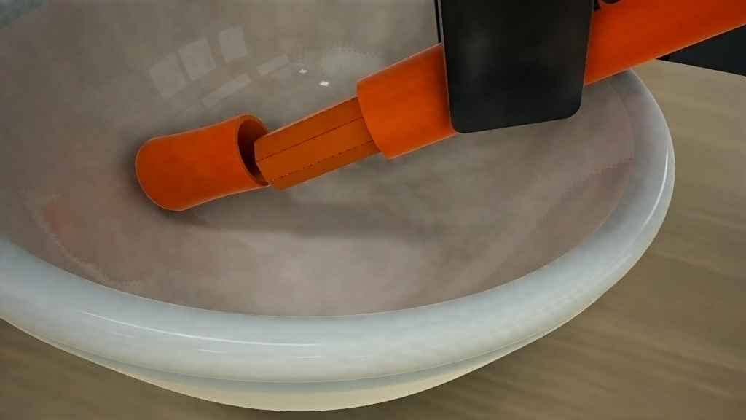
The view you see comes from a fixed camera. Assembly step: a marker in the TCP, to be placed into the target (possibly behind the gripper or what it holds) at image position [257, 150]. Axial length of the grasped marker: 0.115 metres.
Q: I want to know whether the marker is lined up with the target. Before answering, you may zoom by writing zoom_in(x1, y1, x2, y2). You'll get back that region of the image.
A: zoom_in(190, 0, 490, 300)
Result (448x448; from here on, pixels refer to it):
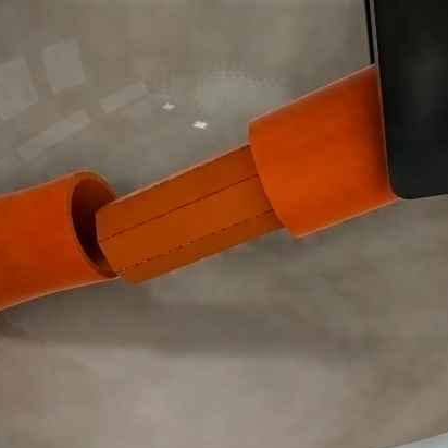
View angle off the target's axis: 59°

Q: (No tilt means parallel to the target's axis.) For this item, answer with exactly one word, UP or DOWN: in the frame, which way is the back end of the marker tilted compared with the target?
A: UP

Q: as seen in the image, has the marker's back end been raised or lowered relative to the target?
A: it's been raised.

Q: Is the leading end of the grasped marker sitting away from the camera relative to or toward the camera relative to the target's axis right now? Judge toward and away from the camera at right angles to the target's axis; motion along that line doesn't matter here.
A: Toward

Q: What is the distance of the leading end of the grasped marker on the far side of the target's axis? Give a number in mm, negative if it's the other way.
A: -1.1
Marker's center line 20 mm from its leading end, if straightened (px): x=238, y=213
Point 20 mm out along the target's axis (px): x=214, y=193
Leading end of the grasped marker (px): x=121, y=244
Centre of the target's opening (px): x=101, y=225
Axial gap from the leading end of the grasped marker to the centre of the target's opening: 3.2 mm
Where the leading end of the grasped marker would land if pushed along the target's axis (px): x=104, y=248
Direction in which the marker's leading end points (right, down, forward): [-0.90, 0.31, 0.31]

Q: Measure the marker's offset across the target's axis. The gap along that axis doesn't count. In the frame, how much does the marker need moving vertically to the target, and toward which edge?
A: 3.7 mm, toward the top edge

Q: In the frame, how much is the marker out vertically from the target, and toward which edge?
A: 3.7 mm, toward the bottom edge
